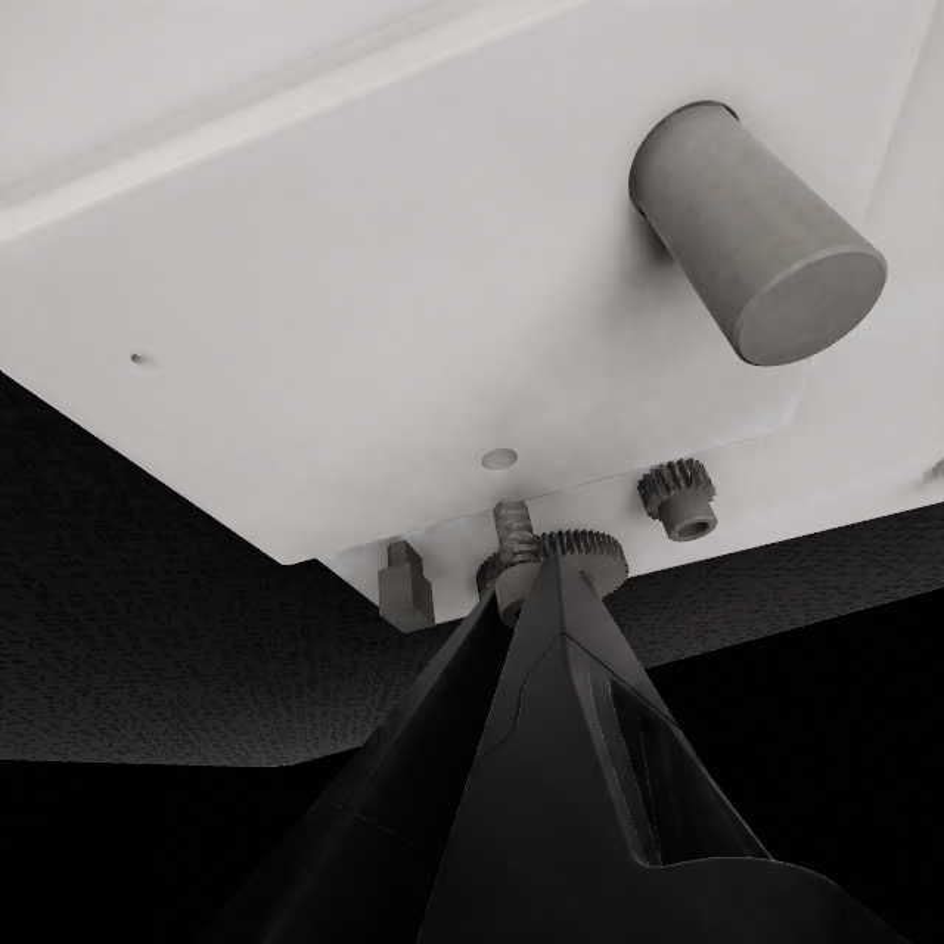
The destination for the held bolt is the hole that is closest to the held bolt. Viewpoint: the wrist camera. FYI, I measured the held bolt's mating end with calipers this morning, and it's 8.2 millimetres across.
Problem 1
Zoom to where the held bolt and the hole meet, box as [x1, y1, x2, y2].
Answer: [360, 410, 630, 680]
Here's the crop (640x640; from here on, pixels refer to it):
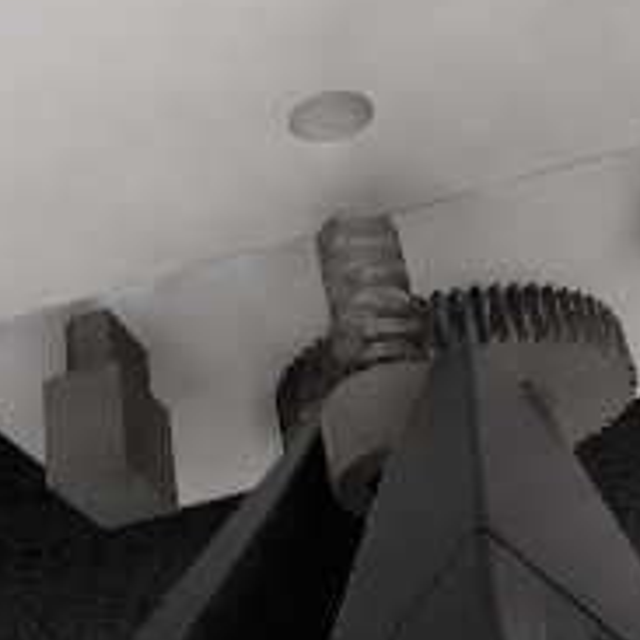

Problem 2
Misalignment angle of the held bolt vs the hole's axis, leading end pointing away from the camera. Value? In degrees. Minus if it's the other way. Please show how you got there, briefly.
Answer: Leading end at (356,236)
20 mm back along its center line: (391,401)
If it were straight, that would be at (396,422)
The difference has a component of 17.3 px closer to the camera
At about 4.45 px/mm, that's 17.3 / 4.45 = 3.9 mm
Its tail end leans asin(3.9 / 20) = 11° that way, so its leading end points farther from the camera
Answer: 11

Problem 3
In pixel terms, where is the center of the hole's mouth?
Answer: (331,119)

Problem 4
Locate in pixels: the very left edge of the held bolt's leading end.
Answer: (315,244)

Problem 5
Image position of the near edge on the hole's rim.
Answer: (325,93)

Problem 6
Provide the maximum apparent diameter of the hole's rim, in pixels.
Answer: 84

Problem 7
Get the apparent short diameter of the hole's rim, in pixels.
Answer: 50

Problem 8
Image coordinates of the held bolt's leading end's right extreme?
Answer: (396,227)

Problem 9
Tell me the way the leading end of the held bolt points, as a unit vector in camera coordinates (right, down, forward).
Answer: [-0.10, -0.67, 0.73]

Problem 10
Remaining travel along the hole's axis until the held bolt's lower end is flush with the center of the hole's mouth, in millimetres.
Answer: 14.9 mm

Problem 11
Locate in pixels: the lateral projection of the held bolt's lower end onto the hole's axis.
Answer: (356,236)
